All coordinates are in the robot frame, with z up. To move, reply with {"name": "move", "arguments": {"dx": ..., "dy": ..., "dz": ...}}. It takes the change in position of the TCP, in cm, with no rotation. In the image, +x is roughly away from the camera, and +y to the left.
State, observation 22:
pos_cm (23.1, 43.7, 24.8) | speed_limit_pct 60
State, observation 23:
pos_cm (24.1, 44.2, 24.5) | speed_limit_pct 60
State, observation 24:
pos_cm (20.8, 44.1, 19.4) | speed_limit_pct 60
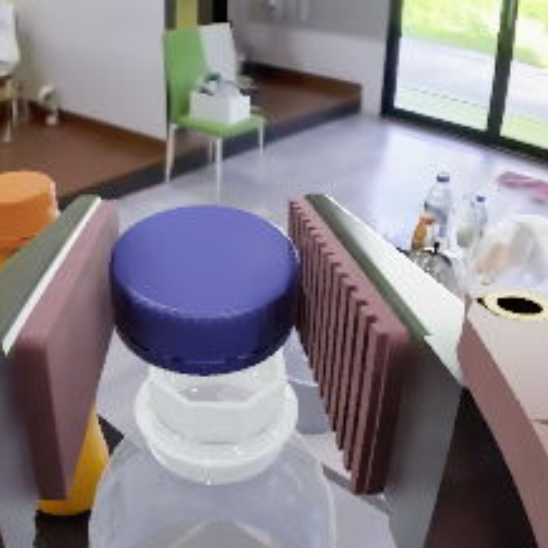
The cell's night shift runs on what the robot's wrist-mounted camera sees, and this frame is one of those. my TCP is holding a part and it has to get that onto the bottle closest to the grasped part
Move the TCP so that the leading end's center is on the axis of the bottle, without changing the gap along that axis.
{"name": "move", "arguments": {"dx": 0.0, "dy": -0.2, "dz": 0.0}}
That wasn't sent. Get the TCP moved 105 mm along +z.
{"name": "move", "arguments": {"dx": 0.0, "dy": 0.0, "dz": 10.5}}
